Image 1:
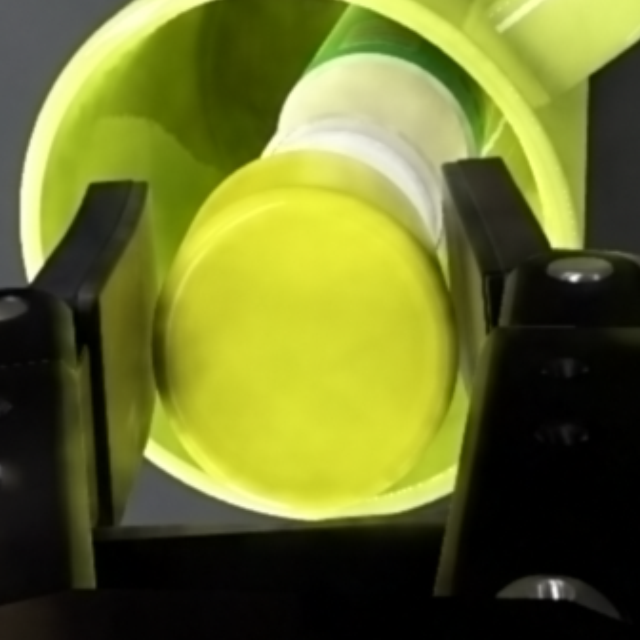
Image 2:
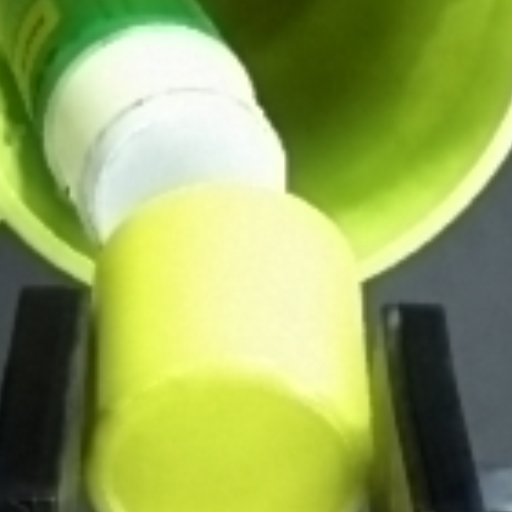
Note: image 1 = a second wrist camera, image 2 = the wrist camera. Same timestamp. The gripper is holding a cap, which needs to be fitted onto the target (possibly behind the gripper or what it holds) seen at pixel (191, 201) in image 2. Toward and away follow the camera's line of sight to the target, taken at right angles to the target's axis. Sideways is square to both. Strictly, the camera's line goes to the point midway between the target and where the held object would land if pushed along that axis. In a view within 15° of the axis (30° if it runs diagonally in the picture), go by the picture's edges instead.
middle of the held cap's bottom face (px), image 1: [309, 284]
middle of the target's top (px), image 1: [341, 225]
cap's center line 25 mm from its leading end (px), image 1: [305, 338]
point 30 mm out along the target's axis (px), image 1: [289, 341]
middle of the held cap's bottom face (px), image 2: [225, 287]
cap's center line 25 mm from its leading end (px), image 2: [226, 444]
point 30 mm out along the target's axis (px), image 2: [249, 312]
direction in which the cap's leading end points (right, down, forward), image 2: [-0.01, -0.55, 0.84]
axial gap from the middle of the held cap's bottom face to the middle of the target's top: 20.1 mm
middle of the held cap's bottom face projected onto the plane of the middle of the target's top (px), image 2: [188, 215]
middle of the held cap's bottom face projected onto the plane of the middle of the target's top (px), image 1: [342, 212]
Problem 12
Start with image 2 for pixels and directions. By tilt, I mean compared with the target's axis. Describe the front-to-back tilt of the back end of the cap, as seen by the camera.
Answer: Leaning away from the camera
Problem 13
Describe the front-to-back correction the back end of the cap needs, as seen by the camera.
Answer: Leaning toward the camera
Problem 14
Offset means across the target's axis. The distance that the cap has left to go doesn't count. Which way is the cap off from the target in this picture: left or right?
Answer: left
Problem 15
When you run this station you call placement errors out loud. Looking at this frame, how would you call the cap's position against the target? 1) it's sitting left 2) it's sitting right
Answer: 1
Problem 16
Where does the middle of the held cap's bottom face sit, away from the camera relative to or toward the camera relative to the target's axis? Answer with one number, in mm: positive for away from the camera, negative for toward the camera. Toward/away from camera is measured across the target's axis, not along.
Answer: 1.5
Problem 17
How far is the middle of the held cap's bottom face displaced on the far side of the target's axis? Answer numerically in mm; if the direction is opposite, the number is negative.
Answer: 1.5
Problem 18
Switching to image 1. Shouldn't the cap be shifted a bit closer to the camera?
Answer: No
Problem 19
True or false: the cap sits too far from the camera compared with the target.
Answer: False
